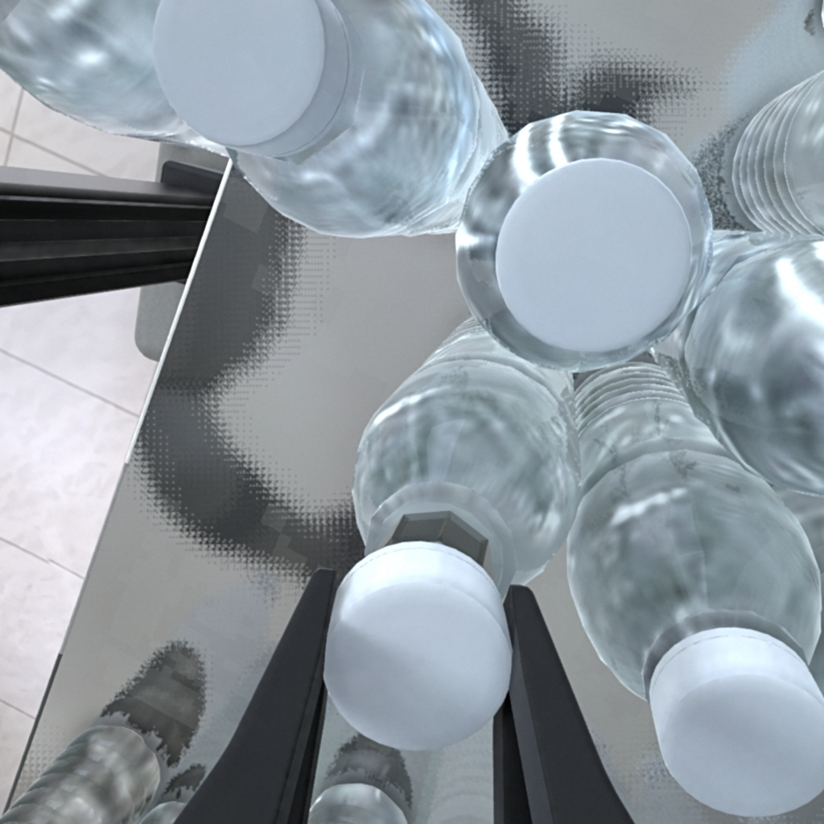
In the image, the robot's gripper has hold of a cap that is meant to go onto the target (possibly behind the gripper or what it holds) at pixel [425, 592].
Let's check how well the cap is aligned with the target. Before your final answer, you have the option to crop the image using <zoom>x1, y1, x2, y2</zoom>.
<zoom>260, 410, 560, 710</zoom>
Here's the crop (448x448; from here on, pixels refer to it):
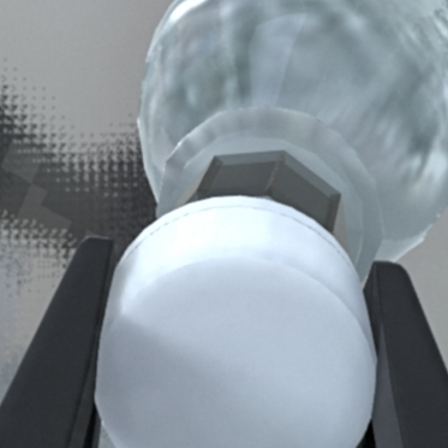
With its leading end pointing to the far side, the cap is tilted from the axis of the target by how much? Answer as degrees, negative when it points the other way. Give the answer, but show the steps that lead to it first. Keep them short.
Leading end at [235, 315]
10 mm back along its center line: [235, 365]
If it were straight, that would be at [217, 367]
The difference has a component of 7.7 px to the near side
At about 8.55 px/mm, that's 7.7 / 8.55 = 0.9 mm
Its tail end leans asin(0.9 / 10) = 5° that way, so its leading end points to the far side
So: +5
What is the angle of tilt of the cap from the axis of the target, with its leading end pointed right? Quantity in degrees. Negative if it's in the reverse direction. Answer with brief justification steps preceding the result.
Leading end at [235, 315]
10 mm back along its center line: [235, 365]
If it were straight, that would be at [217, 367]
The difference has a component of 16.4 px right
At about 9.97 px/mm, that's 16.4 / 9.97 = 1.6 mm
Its tail end leans asin(1.6 / 10) = 9° that way, so its leading end points left
So: -9
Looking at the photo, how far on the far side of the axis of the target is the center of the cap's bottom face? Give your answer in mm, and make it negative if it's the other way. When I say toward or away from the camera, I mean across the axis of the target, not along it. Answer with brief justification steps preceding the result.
Leading end at [235, 315], target at [247, 272]
Gap along the axis ≈ 8.8 mm
Pushed straight on, it lands at [249, 276]
Its miss has a component of 3.7 px to the far side
Scale that way ≈ 7.56 px/mm
Offset = 3.7 / 7.56 = 0.5 mm
So: +0.5
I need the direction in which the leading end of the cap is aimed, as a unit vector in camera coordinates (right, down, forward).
[0.01, -0.21, 0.98]
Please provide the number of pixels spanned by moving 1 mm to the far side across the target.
7.6
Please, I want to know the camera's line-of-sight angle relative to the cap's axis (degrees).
29°
